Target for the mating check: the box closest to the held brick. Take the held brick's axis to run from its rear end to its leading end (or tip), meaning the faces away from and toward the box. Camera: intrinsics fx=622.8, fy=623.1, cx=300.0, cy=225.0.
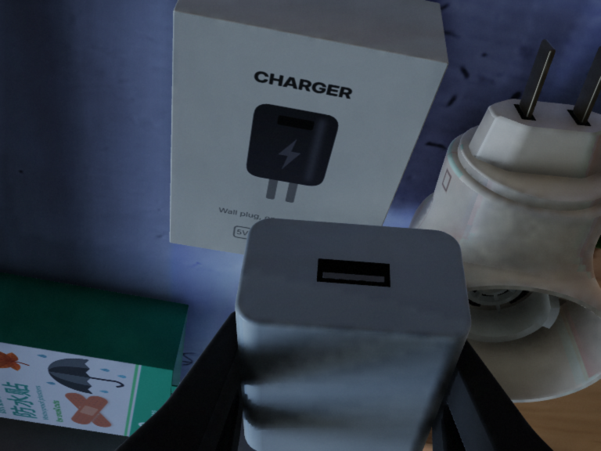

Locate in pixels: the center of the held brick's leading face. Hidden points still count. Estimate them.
(344, 300)
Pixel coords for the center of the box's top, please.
(286, 168)
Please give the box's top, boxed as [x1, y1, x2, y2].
[168, 8, 451, 275]
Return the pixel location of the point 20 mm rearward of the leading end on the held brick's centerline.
(341, 383)
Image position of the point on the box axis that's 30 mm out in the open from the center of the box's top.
(273, 266)
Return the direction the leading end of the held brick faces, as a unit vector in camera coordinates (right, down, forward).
[0.07, -0.71, 0.70]
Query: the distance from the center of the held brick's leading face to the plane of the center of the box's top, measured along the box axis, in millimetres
32.3 mm
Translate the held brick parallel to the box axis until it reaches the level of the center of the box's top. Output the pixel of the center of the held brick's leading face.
(347, 193)
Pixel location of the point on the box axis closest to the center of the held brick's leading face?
(272, 274)
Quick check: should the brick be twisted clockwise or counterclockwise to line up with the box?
clockwise
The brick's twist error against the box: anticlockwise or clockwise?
The twist error is anticlockwise.
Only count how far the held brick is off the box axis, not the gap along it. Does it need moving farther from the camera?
No.
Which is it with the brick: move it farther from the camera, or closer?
Move it closer to the camera, 6.9 mm.
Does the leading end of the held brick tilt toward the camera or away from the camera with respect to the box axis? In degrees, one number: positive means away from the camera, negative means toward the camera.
3
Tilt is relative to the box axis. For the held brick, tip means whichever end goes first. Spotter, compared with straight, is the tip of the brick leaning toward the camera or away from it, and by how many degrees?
Away from the camera, 3°
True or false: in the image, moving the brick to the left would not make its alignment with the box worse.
True
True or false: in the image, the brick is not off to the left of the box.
True
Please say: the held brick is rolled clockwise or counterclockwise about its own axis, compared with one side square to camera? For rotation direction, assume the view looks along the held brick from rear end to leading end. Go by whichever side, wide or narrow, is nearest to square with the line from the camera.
Clockwise
